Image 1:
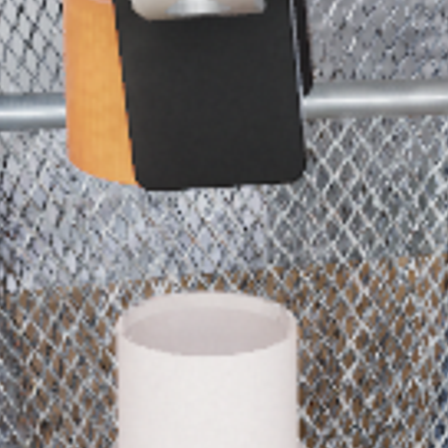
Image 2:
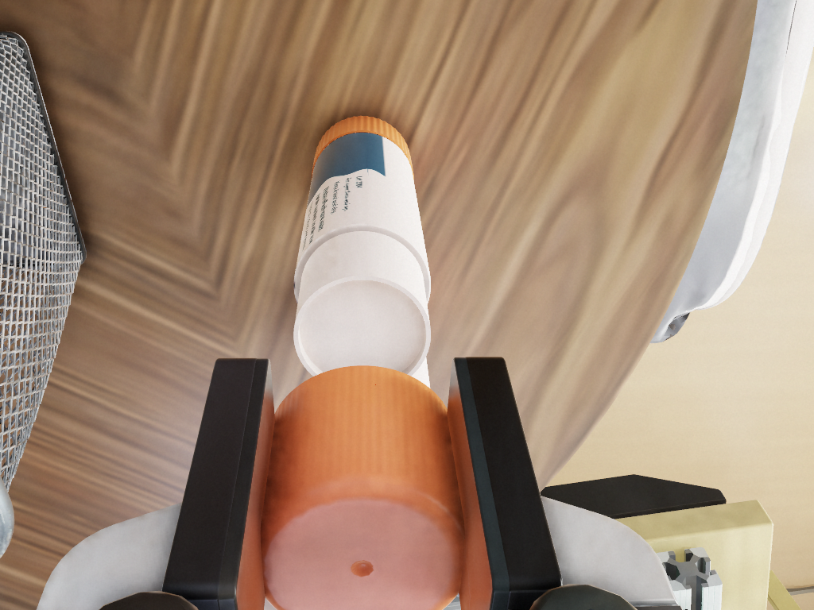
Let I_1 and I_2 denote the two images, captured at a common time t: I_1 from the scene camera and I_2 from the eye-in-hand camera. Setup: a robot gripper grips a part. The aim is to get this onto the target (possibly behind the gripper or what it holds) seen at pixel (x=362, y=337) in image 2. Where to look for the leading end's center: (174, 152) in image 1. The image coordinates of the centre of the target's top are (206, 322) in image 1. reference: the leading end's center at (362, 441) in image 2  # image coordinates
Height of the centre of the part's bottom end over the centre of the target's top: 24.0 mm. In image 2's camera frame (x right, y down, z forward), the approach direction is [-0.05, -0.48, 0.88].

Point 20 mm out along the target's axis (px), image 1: (204, 181)
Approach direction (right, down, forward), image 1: [-0.03, 0.91, 0.41]
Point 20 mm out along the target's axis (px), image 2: (362, 405)
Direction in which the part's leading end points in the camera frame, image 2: [-0.05, -0.49, 0.87]
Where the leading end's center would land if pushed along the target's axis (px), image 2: (362, 356)
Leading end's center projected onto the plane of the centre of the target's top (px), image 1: (178, 322)
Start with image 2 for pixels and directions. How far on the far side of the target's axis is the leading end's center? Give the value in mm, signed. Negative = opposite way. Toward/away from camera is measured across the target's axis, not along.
3.8
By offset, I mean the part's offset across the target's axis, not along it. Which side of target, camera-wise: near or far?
Far.
